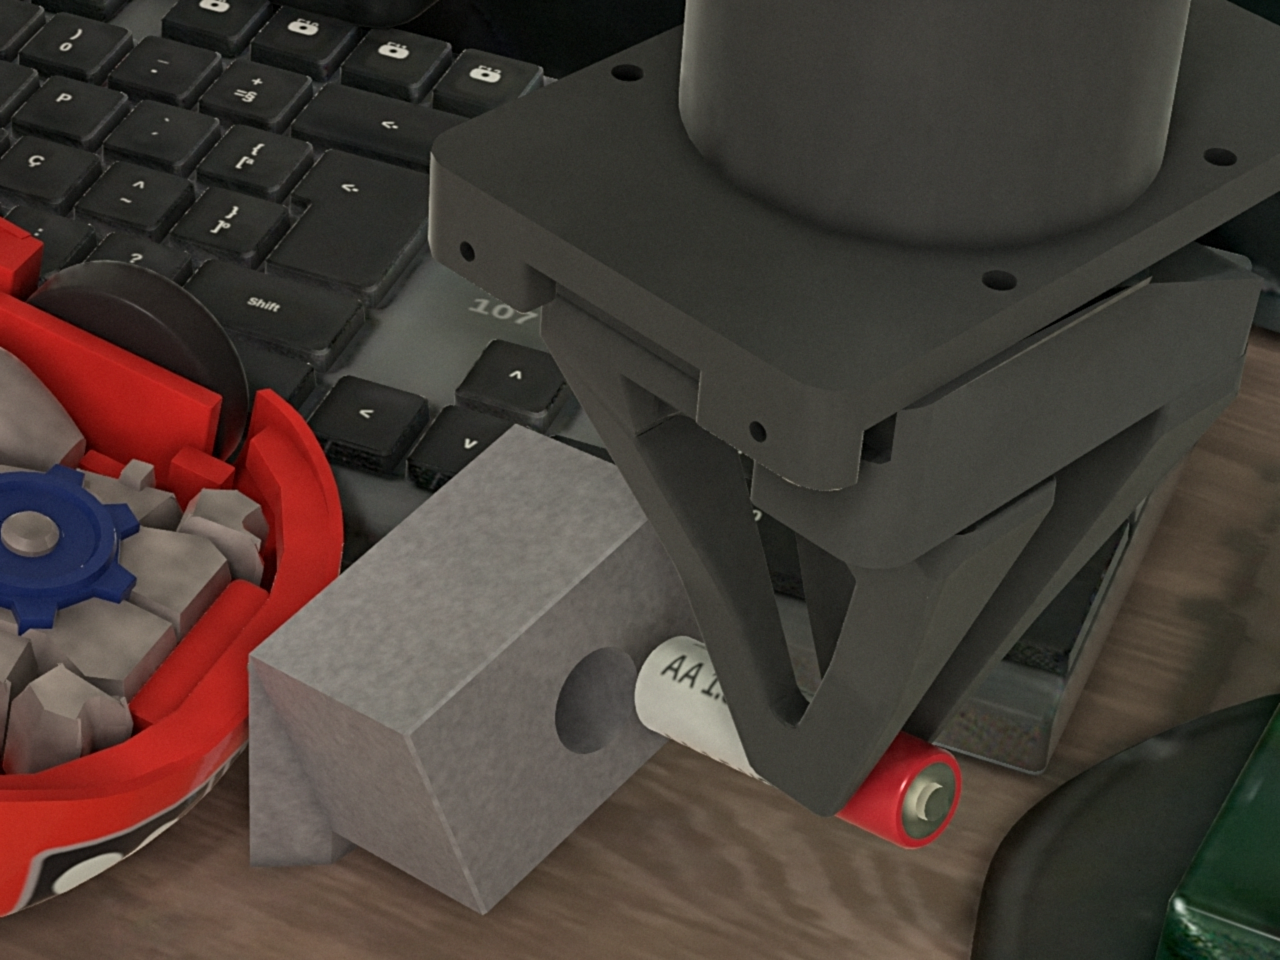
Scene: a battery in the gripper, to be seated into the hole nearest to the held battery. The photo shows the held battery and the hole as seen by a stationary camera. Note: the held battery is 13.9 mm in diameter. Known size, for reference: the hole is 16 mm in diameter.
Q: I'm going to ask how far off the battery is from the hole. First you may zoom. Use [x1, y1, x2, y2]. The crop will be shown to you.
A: [390, 380, 970, 960]
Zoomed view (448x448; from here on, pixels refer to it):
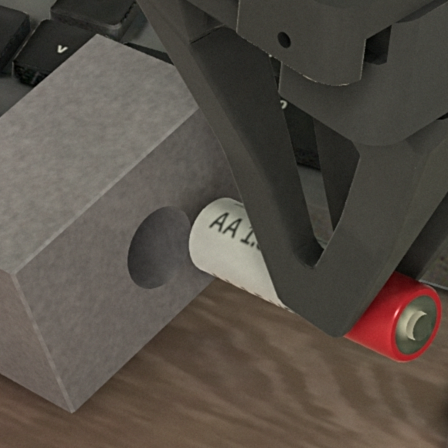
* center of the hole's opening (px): (159, 247)
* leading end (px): (214, 233)
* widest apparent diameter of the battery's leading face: 77 px
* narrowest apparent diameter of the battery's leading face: 49 px
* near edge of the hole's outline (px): (133, 235)
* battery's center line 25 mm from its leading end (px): (314, 278)
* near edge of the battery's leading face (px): (191, 222)
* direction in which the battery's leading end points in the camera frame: [-0.70, -0.28, 0.66]
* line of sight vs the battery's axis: 51 degrees
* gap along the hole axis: 8.4 mm
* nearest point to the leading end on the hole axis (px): (191, 263)
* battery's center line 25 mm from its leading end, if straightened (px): (313, 279)
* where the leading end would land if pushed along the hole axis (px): (182, 218)

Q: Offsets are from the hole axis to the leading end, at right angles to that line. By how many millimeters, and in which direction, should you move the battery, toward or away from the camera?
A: 2.2 mm toward the camera

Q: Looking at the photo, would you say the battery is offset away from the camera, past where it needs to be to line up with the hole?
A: Yes

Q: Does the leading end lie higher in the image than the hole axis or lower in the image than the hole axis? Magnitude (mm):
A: 6.6 mm higher

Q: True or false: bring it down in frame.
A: True

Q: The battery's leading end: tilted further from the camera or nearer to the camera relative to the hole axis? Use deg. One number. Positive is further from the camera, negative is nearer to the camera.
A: 0

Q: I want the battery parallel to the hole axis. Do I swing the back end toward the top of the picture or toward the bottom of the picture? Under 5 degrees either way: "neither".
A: neither

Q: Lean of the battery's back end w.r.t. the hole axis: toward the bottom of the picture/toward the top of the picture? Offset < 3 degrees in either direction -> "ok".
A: ok
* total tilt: 1 degree
